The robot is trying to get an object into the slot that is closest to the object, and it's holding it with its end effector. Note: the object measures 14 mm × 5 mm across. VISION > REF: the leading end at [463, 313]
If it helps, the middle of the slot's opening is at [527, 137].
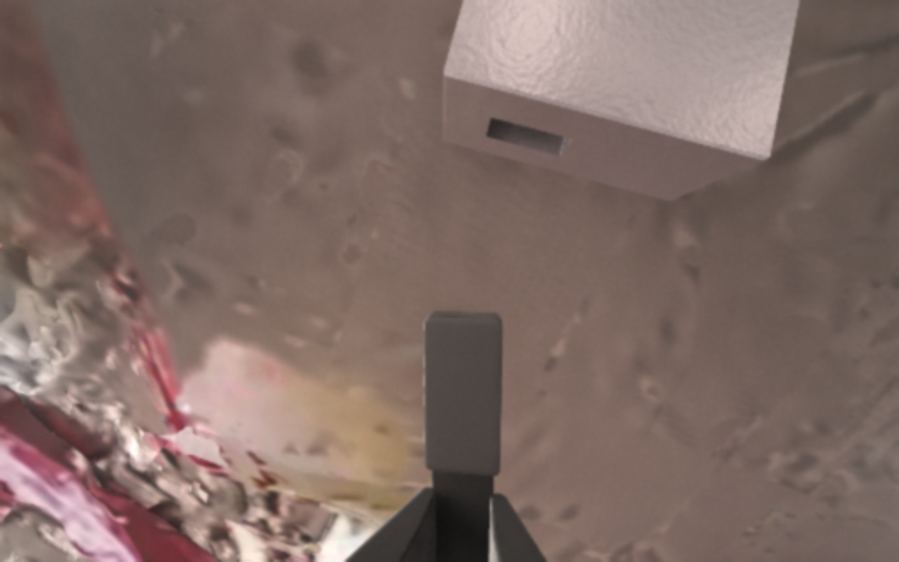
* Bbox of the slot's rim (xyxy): [485, 117, 573, 156]
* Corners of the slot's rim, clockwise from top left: [490, 117], [573, 139], [560, 156], [485, 136]
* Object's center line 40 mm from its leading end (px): [462, 511]
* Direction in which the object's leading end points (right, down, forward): [0.00, -0.99, -0.12]
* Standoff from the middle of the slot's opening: 34.3 mm
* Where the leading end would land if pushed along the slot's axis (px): [508, 138]
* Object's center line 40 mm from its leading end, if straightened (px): [405, 539]

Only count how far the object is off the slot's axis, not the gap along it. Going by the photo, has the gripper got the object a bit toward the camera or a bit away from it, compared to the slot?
A bit away from the camera, 1.4 mm.

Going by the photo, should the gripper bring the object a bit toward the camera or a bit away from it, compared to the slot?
A bit toward the camera, 1.4 mm.

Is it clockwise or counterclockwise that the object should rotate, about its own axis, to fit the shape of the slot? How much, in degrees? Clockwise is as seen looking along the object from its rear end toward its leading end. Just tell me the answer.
Clockwise, 7 degrees

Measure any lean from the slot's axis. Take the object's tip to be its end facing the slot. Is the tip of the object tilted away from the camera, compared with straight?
No

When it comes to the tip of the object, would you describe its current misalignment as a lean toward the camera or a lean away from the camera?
Toward

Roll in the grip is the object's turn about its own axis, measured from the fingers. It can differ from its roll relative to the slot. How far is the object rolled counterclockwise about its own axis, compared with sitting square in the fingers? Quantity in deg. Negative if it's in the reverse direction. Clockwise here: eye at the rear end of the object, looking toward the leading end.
0

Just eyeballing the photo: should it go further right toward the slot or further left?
It should go further right.

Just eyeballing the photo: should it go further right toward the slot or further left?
It should go further right.

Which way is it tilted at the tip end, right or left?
left
